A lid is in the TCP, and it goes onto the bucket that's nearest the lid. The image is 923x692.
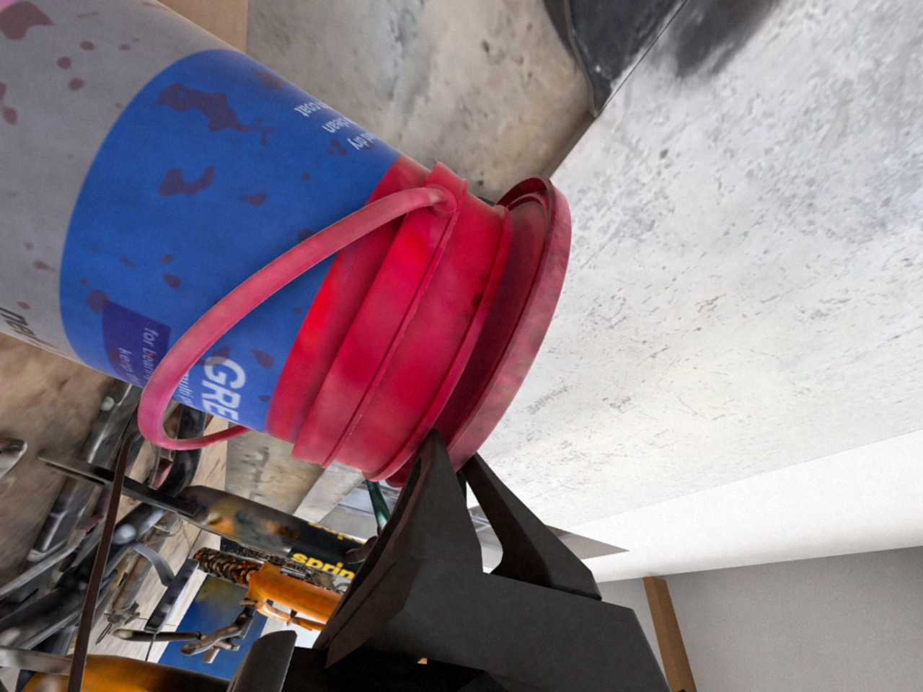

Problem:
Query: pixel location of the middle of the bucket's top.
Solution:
(430, 339)
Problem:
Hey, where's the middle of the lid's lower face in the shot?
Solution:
(447, 324)
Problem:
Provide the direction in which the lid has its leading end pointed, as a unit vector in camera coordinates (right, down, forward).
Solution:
[-0.86, -0.41, -0.30]
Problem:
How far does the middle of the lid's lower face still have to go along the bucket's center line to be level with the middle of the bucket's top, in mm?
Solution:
3 mm
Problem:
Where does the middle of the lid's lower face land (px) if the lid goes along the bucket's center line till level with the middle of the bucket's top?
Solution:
(442, 322)
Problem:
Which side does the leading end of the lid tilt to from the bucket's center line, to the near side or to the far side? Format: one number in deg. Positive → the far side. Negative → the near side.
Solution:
-0.6
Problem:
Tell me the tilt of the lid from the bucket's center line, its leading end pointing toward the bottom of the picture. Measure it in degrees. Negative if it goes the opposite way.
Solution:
+1.1
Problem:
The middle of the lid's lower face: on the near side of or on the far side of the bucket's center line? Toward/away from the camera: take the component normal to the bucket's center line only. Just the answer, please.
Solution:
Near side
